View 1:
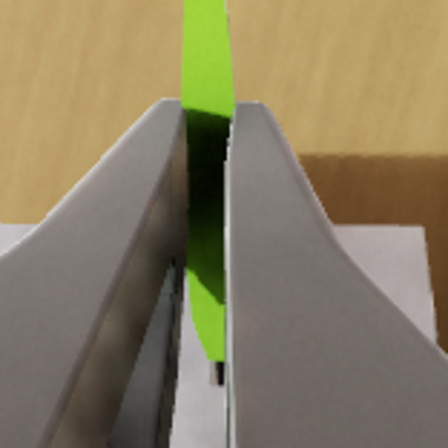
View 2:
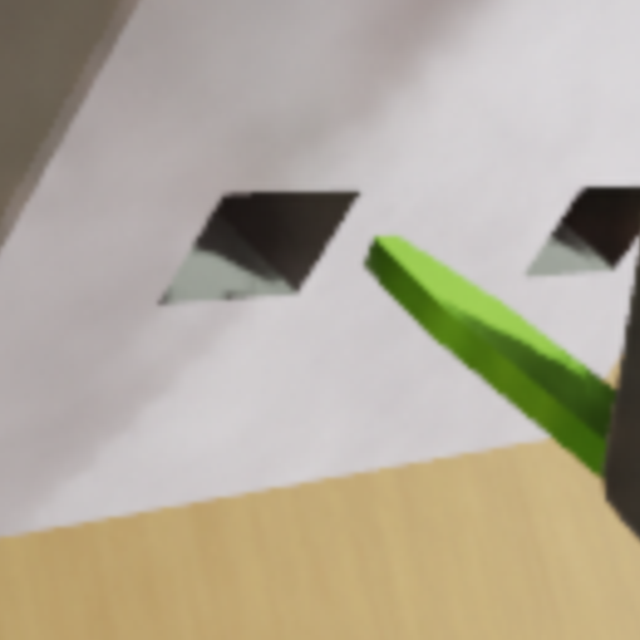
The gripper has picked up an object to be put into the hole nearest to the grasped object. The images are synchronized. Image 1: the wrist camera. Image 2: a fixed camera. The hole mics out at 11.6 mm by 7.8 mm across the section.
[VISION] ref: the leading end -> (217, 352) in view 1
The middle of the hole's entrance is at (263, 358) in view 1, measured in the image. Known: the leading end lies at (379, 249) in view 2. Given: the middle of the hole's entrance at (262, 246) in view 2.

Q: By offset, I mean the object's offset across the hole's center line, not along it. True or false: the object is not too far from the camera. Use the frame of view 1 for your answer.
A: True

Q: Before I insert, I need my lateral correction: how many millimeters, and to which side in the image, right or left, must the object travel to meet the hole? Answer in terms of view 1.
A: 4.9 mm, right

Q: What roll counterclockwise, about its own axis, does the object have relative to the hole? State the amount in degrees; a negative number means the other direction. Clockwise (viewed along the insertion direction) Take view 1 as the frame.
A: 2

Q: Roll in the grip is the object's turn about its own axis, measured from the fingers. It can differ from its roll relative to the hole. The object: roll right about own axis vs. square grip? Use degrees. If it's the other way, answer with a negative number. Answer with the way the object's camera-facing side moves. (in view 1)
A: 2

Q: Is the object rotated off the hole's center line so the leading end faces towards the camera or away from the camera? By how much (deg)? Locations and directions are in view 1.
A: 7° away

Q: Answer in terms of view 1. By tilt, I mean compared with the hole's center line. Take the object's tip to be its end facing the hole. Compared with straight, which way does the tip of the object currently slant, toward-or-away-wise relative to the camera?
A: Away from the camera
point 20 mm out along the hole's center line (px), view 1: (257, 221)
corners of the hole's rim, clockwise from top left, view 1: (213, 329), (314, 331), (315, 387), (208, 386)
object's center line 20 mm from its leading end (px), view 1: (209, 230)
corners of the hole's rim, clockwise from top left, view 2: (223, 193), (361, 190), (297, 294), (157, 305)
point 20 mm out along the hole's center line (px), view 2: (495, 485)
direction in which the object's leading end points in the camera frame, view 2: [-0.74, -0.55, 0.38]
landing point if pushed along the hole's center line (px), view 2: (338, 208)
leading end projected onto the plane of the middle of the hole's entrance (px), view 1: (219, 376)

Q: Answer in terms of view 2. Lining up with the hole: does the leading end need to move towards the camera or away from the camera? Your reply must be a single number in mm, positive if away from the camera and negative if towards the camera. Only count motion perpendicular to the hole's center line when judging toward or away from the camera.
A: -2.9

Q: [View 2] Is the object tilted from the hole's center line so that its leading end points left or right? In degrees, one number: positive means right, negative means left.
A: -6

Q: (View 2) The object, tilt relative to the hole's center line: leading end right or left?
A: left
